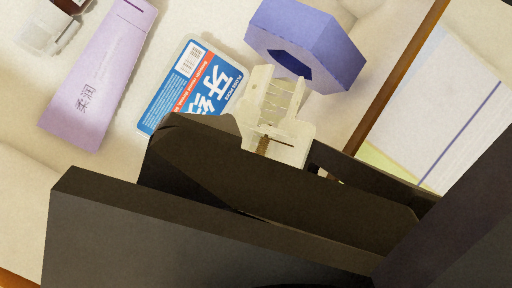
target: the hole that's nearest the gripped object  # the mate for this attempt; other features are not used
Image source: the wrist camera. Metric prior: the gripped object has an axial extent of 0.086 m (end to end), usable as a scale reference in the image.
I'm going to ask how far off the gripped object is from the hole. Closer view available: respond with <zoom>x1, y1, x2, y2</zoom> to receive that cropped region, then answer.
<zoom>170, 0, 360, 190</zoom>
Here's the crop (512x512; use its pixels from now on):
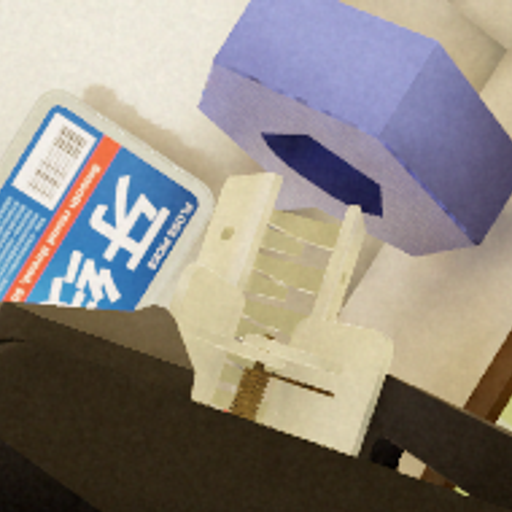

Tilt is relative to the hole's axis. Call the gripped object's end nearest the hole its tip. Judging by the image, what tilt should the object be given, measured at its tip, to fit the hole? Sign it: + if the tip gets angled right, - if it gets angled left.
13°

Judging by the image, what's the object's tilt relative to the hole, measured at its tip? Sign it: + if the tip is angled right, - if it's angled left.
-13°

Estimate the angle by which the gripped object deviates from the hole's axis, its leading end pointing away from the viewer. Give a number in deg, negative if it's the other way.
1

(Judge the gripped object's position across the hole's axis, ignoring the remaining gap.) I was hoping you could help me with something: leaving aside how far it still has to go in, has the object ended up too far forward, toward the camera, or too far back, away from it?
forward

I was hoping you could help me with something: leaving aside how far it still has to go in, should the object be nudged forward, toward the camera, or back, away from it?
back
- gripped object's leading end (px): [302, 199]
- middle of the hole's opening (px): [326, 172]
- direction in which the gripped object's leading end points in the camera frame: [0.33, -0.94, 0.00]
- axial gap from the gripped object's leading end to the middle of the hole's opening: 11 mm
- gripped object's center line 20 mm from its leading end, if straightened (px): [252, 278]
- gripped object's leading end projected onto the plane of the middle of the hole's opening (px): [330, 155]
